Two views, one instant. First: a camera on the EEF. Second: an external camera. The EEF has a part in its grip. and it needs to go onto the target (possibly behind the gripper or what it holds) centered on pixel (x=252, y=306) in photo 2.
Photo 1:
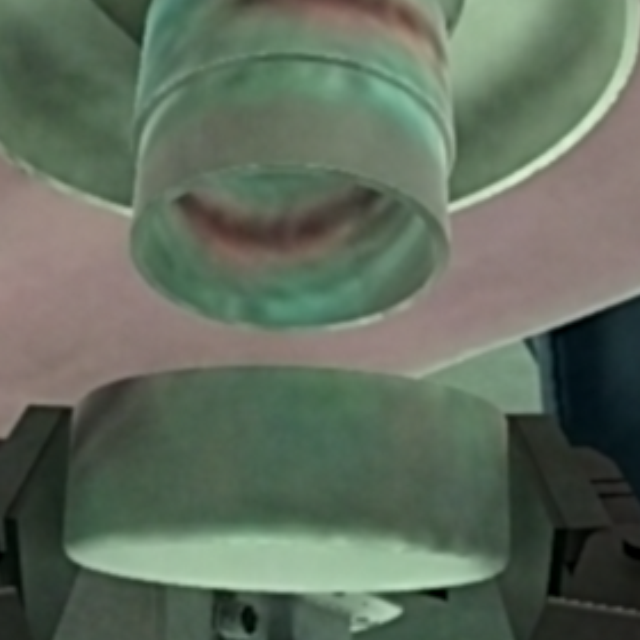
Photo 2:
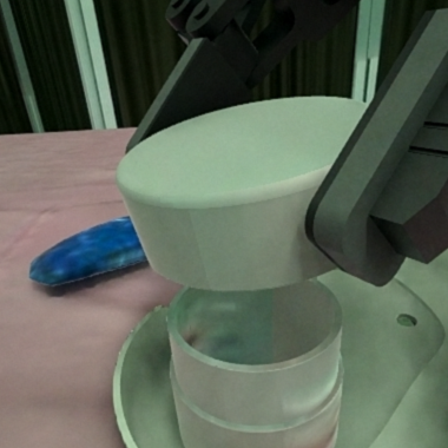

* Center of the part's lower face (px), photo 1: [289, 425]
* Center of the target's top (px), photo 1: [289, 259]
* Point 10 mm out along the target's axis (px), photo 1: [287, 322]
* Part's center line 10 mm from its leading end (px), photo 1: [287, 501]
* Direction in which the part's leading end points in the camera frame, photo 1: [0.03, -0.91, 0.41]
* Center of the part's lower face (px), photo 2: [256, 214]
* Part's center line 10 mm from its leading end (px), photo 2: [250, 175]
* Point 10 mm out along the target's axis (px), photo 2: [250, 274]
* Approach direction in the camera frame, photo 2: [0.08, 0.88, 0.46]
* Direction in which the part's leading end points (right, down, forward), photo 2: [0.21, 0.82, 0.53]
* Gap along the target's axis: 25.9 mm
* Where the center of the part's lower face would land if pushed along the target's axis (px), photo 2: [259, 304]
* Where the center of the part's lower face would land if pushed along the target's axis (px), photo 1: [294, 252]
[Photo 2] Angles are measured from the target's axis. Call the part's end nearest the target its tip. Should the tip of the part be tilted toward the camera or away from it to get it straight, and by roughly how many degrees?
Toward the camera, 6°
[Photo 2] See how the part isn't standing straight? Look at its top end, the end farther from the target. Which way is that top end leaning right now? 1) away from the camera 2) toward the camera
2
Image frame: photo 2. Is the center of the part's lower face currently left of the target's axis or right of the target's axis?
Right
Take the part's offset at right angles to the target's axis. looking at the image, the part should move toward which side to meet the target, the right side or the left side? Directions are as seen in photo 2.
the left side
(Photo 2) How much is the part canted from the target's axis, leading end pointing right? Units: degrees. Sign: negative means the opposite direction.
7
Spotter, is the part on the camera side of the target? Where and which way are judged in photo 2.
No
